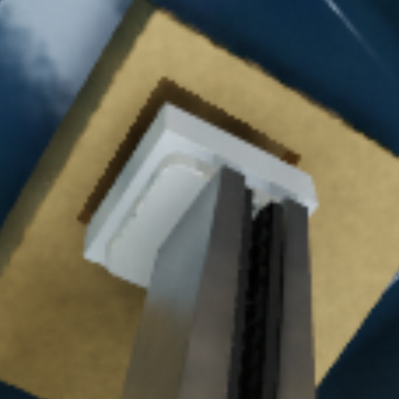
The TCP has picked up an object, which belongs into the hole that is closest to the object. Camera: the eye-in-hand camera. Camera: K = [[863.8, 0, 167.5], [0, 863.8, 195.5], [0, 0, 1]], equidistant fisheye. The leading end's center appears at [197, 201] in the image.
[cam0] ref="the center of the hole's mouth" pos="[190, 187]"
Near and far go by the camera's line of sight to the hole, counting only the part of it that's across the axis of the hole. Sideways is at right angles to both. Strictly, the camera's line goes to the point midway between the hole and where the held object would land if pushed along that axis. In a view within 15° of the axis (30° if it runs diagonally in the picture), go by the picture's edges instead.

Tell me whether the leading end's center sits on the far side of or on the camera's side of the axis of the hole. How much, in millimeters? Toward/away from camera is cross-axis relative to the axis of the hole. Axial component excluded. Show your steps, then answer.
Leading end at [197, 201], hole at [190, 187]
Gap along the axis ≈ 7.8 mm
Pushed straight in, it lands at [190, 188]
Its miss has a component of 0.5 px away from the camera
Scale that way ≈ 4.74 px/mm
Offset = 0.5 / 4.74 = 0.1 mm
Final answer: 0.1 mm to the far side
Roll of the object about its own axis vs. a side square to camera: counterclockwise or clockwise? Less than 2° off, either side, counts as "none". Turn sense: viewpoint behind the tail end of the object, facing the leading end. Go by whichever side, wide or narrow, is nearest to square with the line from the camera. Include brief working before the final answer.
Across its leading end, its midline runs from [124, 167] to [266, 233]
Square to the camera, that would run from [114, 204] to [280, 198]
So it's rolled about 32° clockwise
Final answer: Clockwise
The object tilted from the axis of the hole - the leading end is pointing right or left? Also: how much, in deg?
14° right
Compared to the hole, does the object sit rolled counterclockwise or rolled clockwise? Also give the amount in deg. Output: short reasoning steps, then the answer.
Across its leading end, its midline runs from [124, 167] to [266, 233]
Matched to the hole, that would run from [126, 163] to [264, 236]
So it's rolled about 3° counterclockwise
Final answer: 3° counterclockwise
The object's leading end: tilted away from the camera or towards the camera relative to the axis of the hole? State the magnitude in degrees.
10° towards
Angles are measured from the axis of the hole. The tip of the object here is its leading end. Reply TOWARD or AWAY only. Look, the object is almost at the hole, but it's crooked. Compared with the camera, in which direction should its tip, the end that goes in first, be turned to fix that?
AWAY
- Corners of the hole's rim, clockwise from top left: [162, 75], [301, 156], [215, 290], [75, 219]
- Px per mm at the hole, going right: 5.1
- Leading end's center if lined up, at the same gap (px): [197, 201]
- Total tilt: 17°
